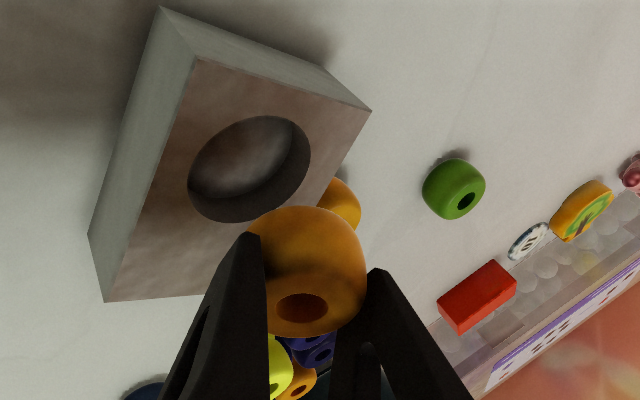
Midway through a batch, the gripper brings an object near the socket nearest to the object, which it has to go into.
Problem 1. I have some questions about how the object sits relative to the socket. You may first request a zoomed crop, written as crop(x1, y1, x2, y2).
crop(150, 60, 470, 380)
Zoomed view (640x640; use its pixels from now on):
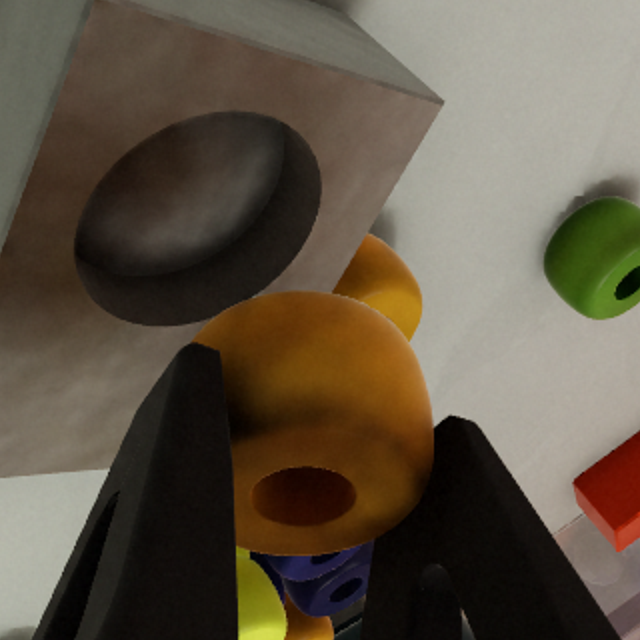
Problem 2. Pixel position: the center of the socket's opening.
(206, 227)
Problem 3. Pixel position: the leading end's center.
(298, 361)
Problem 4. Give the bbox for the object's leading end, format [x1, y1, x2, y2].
[187, 281, 407, 429]
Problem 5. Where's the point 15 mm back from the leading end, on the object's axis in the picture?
(301, 469)
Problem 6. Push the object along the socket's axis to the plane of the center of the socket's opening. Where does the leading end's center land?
(222, 249)
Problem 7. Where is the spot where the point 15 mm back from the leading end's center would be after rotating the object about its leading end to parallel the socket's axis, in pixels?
(363, 457)
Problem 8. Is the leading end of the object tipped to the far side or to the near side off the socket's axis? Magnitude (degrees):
Far side, 12.1°
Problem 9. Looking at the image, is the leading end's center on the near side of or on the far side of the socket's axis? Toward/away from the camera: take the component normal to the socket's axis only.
Far side
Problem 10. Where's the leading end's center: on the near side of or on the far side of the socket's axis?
Far side
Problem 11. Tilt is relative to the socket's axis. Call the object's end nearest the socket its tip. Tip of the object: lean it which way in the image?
Left
